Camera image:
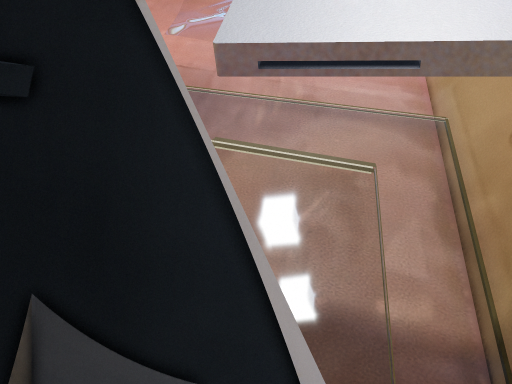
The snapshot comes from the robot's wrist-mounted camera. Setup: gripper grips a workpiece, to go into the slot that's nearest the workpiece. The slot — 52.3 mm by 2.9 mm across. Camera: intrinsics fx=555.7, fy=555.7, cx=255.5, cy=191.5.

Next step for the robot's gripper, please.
Twist the workpiece 10 degrees anticlockwise, as seen from its back end. Move the workpiece 10.0 mm to the right and 16.1 mm nearer to the camera. Then push it straight in.

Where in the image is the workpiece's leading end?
(293, 151)

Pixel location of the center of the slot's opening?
(337, 64)

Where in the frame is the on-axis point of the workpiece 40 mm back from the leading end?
(283, 244)

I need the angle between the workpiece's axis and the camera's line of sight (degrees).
36 degrees

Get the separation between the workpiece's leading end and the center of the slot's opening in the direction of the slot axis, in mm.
28.1 mm

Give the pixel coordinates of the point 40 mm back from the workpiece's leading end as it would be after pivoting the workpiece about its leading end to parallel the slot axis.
(277, 243)

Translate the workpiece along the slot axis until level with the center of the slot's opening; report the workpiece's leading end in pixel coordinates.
(301, 103)

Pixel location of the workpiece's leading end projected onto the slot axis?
(333, 110)
